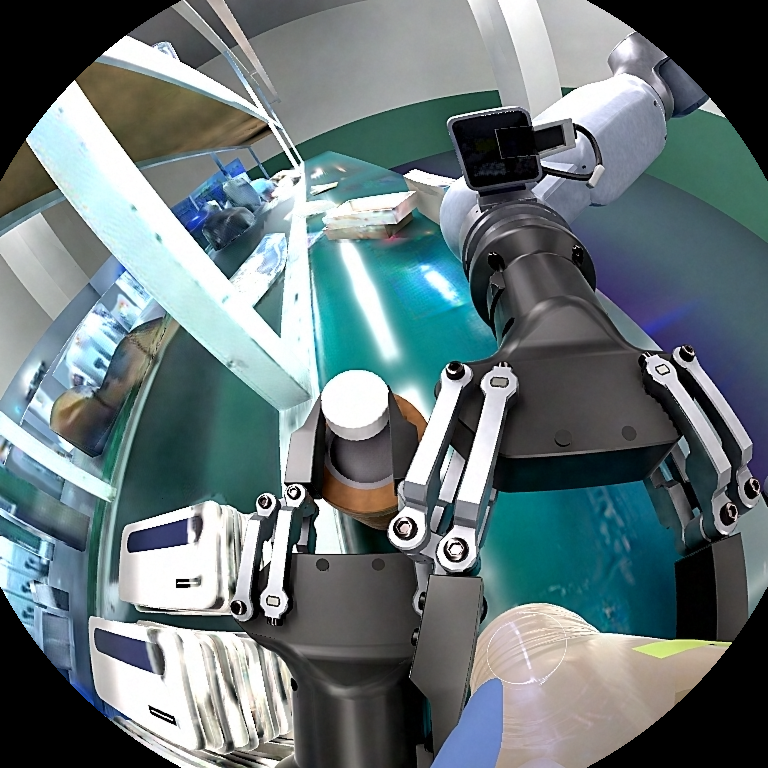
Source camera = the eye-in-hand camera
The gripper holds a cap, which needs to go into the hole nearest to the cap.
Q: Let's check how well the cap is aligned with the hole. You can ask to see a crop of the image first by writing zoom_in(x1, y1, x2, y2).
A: zoom_in(250, 290, 490, 530)
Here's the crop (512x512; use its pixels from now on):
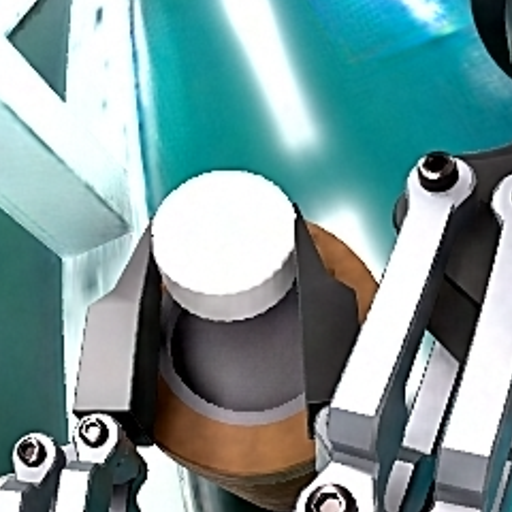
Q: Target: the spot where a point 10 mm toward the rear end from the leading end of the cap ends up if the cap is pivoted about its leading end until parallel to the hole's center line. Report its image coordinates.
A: (227, 240)
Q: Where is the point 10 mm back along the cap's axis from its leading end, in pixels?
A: (225, 238)
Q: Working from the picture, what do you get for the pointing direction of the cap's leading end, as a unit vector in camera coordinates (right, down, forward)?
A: [0.04, 0.59, 0.81]
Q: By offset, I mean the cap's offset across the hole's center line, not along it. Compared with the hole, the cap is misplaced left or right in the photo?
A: Left
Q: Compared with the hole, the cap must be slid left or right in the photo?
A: Right
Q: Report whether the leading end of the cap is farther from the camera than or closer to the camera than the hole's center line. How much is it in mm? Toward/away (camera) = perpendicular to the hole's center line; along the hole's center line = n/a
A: 19.4 mm farther
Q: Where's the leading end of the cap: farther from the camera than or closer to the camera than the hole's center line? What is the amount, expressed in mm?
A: 19.4 mm farther
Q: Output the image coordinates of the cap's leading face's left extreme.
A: (161, 267)
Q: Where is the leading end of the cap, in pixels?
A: (229, 258)
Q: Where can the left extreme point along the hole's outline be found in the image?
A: (165, 340)
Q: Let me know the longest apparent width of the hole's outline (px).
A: 166
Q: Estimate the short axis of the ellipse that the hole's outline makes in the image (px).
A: 153
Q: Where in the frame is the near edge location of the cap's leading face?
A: (236, 321)
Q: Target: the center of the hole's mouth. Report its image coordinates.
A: (248, 331)
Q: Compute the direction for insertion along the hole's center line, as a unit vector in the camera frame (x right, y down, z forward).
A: [-0.02, 0.54, 0.84]
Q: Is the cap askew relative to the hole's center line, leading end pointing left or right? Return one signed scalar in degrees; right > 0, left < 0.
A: 3
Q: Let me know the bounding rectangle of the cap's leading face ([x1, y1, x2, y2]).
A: [161, 202, 299, 321]
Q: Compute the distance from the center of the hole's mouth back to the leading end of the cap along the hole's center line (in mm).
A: 4.1
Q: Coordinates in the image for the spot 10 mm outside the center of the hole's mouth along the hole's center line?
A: (247, 316)
